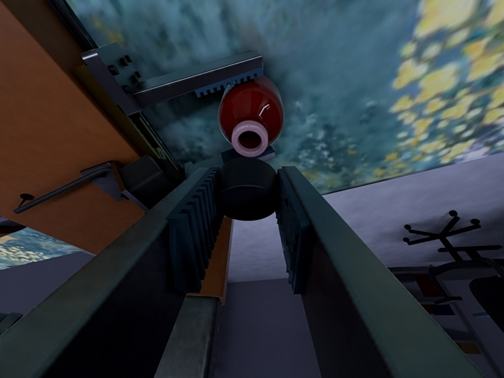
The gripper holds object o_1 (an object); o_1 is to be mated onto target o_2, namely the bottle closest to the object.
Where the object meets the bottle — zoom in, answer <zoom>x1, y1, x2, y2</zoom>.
<zoom>150, 80, 330, 260</zoom>
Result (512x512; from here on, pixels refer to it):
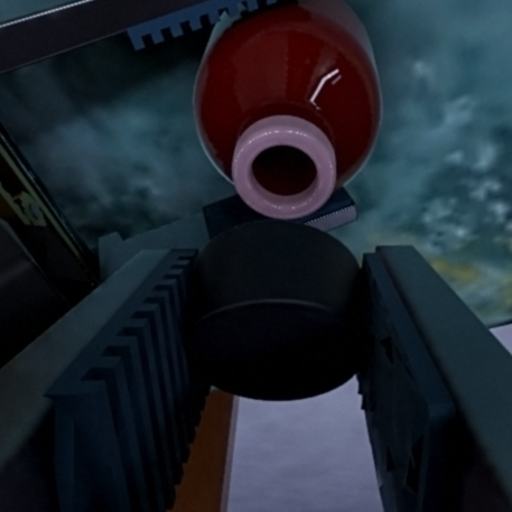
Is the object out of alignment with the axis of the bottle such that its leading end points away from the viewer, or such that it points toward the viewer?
Toward
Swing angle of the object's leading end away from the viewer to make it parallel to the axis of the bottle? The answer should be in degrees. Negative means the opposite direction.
+2
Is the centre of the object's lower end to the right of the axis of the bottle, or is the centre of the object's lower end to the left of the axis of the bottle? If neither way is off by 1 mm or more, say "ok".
ok
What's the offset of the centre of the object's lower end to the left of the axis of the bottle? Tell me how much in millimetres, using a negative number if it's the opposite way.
-0.1
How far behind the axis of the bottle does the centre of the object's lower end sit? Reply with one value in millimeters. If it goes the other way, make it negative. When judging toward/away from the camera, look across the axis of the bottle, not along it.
-4.1
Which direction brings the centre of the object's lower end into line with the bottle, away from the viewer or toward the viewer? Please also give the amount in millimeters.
Away, 4.1 mm
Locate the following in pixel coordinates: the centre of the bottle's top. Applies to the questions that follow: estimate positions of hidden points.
x=283, y=179
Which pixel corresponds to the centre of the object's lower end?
x=277, y=283
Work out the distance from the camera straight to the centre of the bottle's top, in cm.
10.3 cm
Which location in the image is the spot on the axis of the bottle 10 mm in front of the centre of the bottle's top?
x=281, y=208
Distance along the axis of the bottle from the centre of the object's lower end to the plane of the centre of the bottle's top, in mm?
34.3 mm
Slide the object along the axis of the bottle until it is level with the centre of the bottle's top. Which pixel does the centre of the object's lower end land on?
x=284, y=161
